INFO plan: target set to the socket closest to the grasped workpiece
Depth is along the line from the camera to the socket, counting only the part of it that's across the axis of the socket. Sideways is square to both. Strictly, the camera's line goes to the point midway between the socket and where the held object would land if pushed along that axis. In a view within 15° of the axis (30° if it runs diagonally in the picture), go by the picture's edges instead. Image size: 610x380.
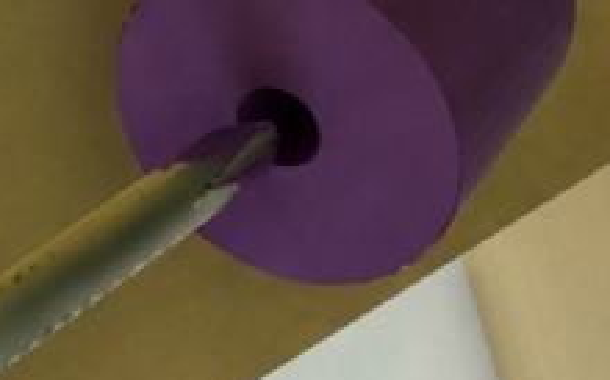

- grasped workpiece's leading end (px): (270, 131)
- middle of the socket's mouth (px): (277, 127)
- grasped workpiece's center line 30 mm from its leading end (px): (48, 289)
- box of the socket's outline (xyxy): [236, 87, 320, 167]
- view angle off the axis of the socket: 41°
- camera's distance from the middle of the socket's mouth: 16.3 cm
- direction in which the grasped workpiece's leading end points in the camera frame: [0.70, -0.40, 0.59]
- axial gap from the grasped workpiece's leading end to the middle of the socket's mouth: 1.5 mm
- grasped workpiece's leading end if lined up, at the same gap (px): (270, 135)
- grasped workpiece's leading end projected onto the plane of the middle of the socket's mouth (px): (277, 123)
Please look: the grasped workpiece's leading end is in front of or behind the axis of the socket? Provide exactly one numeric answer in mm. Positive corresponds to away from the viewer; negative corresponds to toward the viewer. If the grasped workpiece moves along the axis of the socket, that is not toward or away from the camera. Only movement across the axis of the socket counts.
-0.4
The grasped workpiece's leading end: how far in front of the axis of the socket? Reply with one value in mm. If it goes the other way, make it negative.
0.4
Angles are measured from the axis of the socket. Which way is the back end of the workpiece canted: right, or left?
It's canted left.
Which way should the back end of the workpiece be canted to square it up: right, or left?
It should be canted right.
